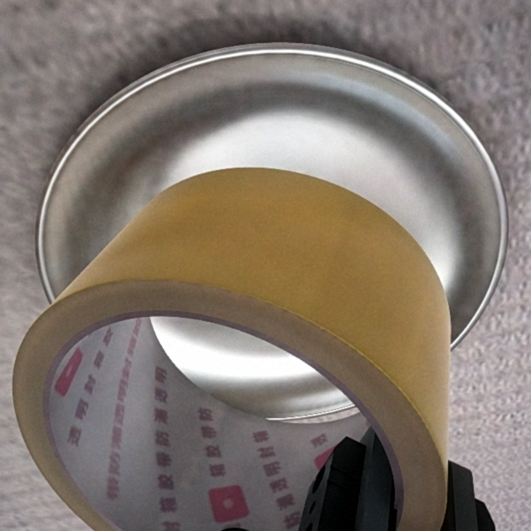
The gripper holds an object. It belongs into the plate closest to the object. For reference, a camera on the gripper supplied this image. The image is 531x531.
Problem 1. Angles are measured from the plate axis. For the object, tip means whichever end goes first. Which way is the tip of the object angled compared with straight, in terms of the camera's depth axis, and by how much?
Away from the camera, 7.9°
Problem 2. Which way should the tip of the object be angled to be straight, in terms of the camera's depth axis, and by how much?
Toward the camera, 7.9°
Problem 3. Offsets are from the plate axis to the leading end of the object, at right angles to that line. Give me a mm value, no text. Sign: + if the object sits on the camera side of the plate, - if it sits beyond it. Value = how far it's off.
1.2
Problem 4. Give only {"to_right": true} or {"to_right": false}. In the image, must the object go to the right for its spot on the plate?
{"to_right": true}
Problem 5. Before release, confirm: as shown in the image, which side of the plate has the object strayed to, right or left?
Left
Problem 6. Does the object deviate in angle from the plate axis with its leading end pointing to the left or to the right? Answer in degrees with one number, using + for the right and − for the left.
16.2
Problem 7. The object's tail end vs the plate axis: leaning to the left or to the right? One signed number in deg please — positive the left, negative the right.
16.2
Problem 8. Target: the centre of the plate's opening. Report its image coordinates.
x=273, y=276
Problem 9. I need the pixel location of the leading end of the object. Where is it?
x=273, y=321
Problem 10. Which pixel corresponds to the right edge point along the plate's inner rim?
x=496, y=260
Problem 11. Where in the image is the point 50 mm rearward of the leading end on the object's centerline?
x=216, y=458
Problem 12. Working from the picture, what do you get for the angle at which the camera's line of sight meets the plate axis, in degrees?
39.3°
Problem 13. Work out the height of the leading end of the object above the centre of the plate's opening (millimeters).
20.8 mm
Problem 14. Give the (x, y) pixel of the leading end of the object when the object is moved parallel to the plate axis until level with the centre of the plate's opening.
x=270, y=273
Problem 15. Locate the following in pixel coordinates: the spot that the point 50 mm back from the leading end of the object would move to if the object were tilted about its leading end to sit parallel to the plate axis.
x=284, y=482
